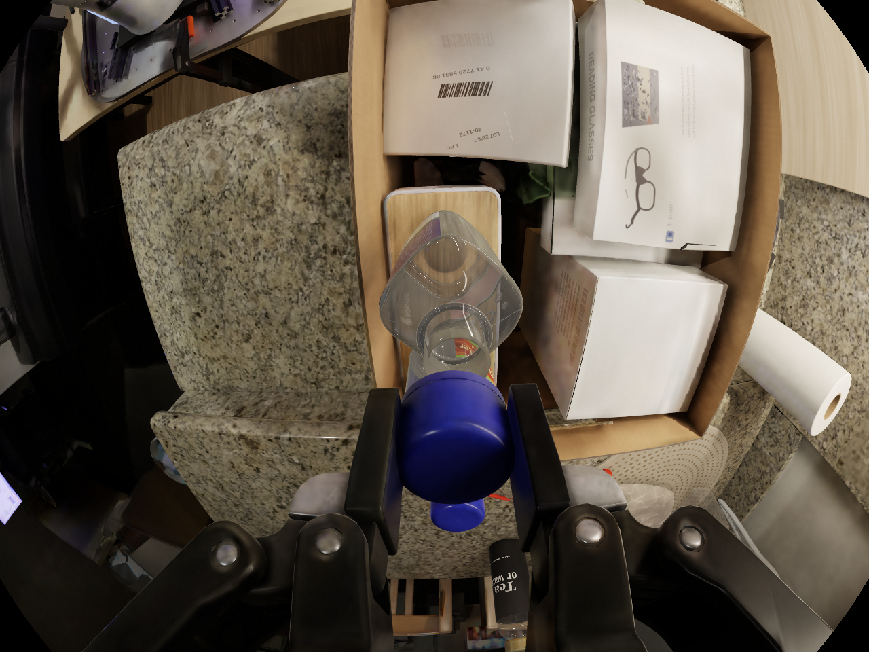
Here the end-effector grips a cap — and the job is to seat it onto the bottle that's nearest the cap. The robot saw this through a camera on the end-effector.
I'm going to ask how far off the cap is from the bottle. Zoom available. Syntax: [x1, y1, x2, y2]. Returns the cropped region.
[290, 240, 580, 530]
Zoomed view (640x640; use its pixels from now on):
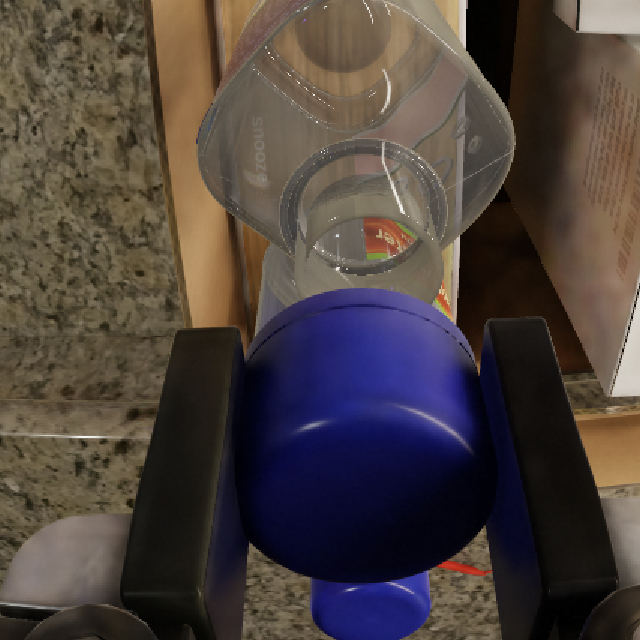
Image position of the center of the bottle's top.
[369, 274]
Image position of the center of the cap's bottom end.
[358, 386]
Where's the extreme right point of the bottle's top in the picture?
[444, 267]
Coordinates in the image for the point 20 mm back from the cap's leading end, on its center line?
[362, 500]
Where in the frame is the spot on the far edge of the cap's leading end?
[366, 469]
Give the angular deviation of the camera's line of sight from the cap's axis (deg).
39°
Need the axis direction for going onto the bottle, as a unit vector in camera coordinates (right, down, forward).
[0.00, -0.43, 0.90]
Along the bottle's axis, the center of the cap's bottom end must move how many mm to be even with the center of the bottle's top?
33.2 mm
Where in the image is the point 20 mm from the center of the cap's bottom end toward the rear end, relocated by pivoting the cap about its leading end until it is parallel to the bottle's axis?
[365, 503]
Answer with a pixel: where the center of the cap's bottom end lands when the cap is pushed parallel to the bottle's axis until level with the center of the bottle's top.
[350, 256]
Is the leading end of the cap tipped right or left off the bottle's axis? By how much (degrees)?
right, 1°
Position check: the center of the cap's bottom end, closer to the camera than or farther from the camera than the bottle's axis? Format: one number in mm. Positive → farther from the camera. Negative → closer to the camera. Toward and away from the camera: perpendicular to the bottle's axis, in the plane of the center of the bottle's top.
-3.9
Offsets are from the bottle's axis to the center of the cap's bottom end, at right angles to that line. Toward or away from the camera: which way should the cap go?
Away from the camera
